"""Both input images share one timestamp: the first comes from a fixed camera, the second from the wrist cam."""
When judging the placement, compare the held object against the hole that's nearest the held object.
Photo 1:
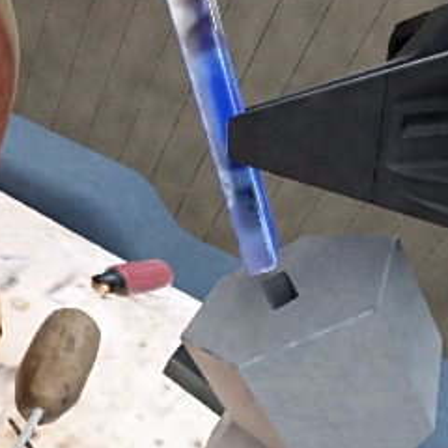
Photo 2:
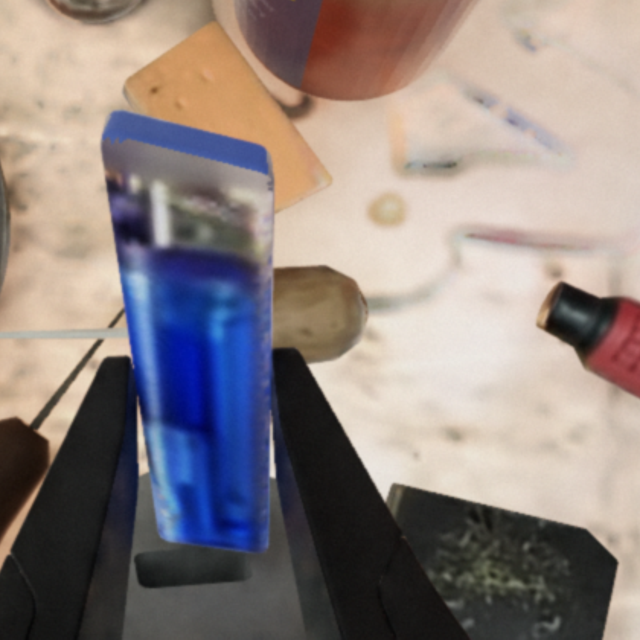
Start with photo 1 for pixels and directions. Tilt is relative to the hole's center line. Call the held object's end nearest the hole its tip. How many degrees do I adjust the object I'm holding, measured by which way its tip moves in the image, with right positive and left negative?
11.6°
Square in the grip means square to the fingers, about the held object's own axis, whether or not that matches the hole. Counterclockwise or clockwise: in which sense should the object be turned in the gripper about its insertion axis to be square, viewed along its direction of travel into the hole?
Counterclockwise
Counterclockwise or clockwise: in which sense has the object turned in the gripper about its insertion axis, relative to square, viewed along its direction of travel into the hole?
Clockwise
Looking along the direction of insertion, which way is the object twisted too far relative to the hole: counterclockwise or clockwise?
clockwise
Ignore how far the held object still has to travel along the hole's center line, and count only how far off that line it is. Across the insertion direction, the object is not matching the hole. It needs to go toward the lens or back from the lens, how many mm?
Toward the lens, 4.5 mm.
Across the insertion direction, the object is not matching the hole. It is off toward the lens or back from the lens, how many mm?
Back from the lens, 4.5 mm.
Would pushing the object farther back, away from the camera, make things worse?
Yes
